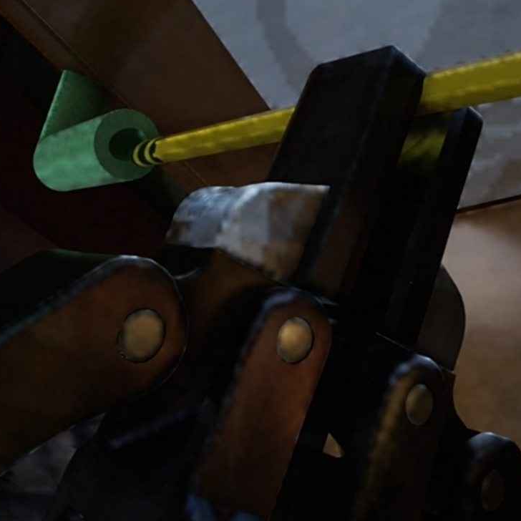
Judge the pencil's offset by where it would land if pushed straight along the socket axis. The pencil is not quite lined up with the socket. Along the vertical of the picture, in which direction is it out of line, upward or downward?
Downward
